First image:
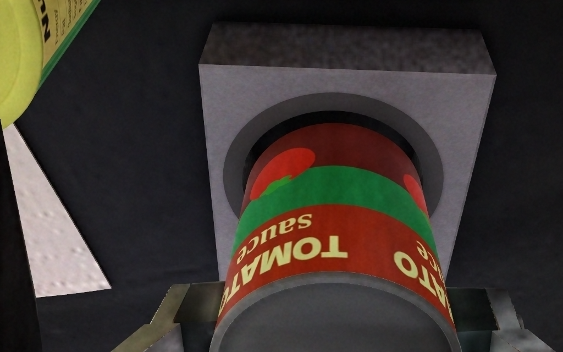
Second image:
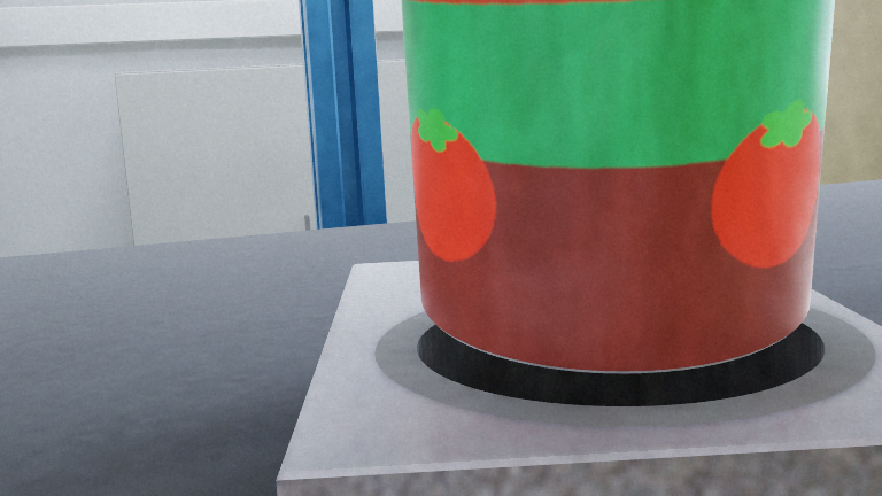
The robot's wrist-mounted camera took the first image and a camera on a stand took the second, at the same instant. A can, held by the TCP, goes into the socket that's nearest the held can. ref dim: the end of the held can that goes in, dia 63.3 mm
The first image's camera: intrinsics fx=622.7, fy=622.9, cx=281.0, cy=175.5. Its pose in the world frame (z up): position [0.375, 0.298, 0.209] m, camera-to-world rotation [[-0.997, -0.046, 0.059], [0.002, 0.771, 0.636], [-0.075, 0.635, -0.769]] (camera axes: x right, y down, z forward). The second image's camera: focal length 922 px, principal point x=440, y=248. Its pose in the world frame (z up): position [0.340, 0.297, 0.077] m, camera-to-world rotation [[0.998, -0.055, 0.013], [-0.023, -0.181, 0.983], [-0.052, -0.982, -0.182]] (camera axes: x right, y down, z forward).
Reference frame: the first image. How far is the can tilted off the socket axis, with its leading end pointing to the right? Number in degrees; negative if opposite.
-1
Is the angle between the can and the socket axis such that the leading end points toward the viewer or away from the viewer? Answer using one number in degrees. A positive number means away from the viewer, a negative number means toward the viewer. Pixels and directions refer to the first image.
9
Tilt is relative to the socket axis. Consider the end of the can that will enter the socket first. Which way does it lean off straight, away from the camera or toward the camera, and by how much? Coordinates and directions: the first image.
Away from the camera, 9°
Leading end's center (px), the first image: x=332, y=201
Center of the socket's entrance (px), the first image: x=331, y=186
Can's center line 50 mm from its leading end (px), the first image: x=333, y=295
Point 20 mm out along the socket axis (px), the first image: x=330, y=223
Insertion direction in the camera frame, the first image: [0.07, -0.63, 0.77]
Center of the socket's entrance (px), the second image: x=612, y=337
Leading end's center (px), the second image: x=608, y=289
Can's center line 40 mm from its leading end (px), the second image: x=609, y=49
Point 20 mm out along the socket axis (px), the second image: x=610, y=221
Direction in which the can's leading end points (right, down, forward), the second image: [0.05, 0.94, 0.33]
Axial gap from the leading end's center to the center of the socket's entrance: 8 mm
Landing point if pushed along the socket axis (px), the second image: x=609, y=337
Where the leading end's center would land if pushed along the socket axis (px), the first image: x=333, y=186
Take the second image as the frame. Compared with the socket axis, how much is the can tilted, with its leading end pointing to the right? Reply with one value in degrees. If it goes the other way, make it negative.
-1
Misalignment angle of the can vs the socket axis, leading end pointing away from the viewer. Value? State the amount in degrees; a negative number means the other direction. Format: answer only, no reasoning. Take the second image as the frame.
9
